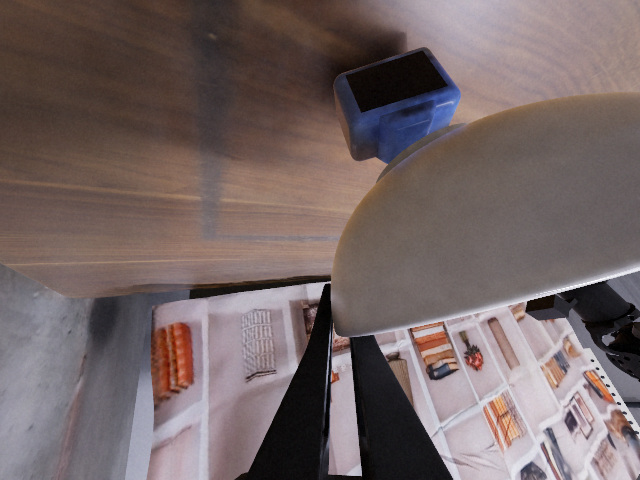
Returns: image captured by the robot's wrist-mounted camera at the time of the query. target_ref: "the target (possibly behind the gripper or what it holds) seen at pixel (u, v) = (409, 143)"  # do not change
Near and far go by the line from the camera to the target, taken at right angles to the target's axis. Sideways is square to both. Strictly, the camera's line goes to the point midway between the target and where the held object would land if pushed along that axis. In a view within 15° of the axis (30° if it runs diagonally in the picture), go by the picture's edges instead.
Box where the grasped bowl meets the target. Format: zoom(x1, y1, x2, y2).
zoom(260, 40, 560, 340)
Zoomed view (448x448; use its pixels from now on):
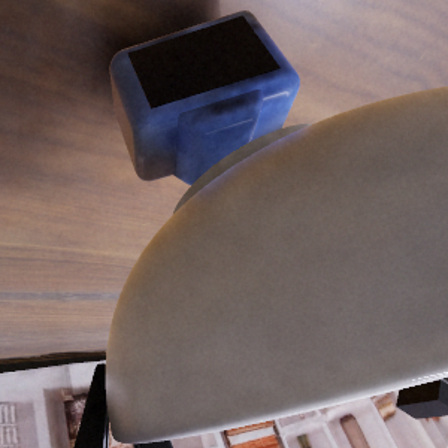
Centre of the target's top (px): [222, 154]
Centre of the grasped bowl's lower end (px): [244, 190]
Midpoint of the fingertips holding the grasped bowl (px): [118, 367]
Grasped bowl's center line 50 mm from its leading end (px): [319, 318]
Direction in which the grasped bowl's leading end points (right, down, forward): [-0.30, -0.89, 0.33]
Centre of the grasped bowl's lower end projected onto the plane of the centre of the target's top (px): [220, 146]
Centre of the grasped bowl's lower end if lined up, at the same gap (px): [246, 198]
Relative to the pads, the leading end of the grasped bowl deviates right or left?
Left
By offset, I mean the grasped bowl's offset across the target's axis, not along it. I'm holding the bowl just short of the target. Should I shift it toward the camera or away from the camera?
I should shift it away from the camera.
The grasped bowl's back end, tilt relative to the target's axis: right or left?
Right
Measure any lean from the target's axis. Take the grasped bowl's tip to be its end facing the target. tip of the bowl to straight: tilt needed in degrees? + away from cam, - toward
+7.1°
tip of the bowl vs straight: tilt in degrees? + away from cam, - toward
-7.1°
